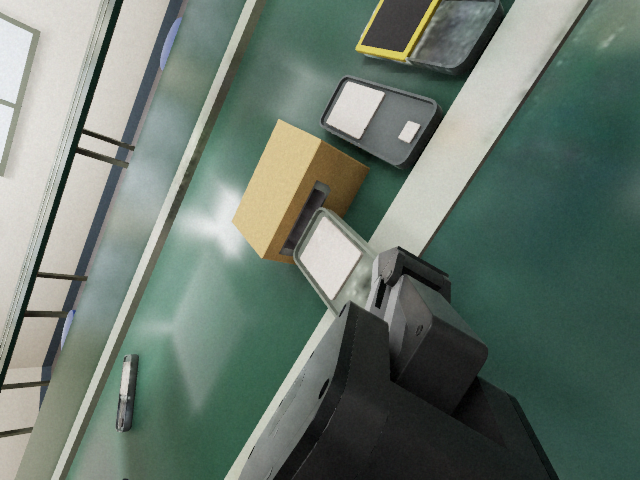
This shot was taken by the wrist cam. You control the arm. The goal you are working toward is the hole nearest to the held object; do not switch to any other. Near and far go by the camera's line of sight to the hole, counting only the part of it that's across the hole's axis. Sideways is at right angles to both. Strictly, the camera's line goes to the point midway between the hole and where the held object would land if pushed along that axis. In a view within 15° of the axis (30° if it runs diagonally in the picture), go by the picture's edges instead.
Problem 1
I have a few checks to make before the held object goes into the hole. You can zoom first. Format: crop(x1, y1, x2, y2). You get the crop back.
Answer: crop(240, 150, 420, 330)
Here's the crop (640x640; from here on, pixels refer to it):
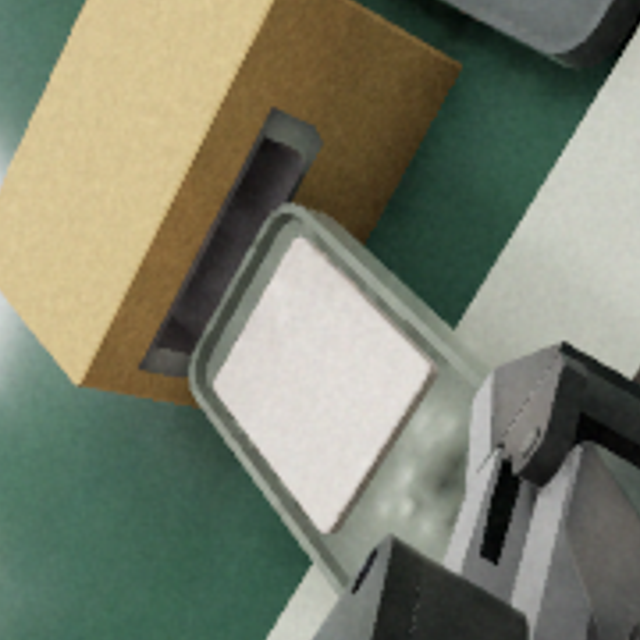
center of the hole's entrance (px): (232, 251)
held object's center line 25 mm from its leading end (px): (302, 352)
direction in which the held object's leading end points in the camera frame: [-0.48, -0.53, 0.70]
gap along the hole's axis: 2 mm
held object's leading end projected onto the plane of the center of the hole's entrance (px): (245, 287)
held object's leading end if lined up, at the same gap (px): (236, 254)
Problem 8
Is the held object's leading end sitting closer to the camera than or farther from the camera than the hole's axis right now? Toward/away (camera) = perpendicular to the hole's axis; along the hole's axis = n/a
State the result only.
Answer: farther
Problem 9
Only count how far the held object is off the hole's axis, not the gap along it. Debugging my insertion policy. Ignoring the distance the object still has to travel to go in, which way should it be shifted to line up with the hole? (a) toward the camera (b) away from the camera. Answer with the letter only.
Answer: a
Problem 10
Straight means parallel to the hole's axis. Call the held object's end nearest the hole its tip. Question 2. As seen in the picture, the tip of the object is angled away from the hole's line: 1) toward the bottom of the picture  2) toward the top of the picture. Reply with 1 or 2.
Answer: 2
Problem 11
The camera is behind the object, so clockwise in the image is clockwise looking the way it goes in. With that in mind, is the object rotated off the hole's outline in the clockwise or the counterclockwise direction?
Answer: It's rotated off in the counterclockwise direction.
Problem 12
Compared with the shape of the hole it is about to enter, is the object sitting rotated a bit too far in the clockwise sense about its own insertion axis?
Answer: No
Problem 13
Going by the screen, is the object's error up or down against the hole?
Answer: The error is down on the screen.
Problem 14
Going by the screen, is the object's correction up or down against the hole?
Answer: The correction is up on the screen.
